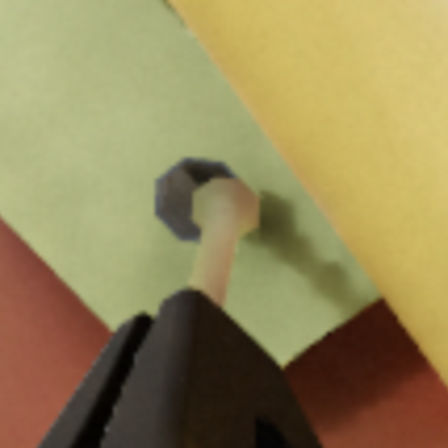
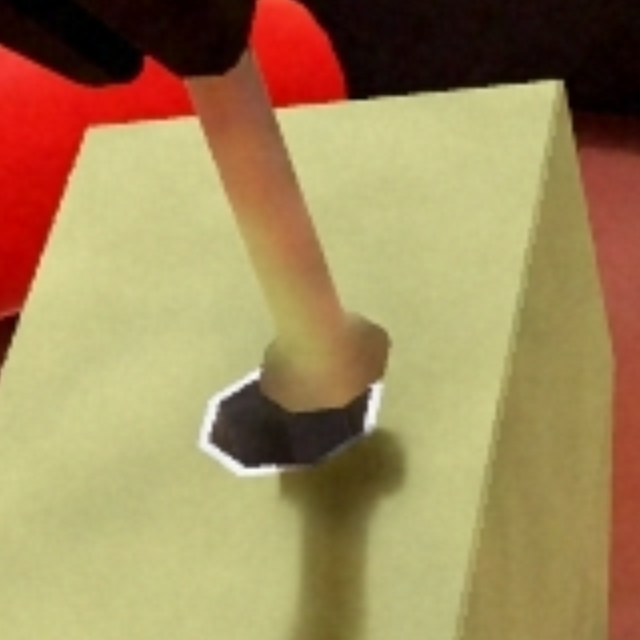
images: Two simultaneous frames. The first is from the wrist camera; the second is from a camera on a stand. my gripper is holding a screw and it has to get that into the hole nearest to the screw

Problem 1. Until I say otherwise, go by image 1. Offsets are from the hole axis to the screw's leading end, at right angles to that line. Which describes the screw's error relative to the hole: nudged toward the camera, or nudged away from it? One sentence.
It's nudged toward the camera.
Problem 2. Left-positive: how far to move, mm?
3 mm
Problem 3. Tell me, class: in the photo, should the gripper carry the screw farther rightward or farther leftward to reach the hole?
It should carry it farther leftward.
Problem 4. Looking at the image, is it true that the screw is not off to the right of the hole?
No
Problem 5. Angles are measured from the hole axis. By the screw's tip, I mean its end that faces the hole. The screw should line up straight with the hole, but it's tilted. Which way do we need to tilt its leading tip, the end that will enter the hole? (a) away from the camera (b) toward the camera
a
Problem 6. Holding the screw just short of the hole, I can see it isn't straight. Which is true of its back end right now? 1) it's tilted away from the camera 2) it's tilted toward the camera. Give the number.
1
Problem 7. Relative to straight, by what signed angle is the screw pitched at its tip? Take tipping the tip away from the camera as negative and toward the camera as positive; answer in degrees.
+5°
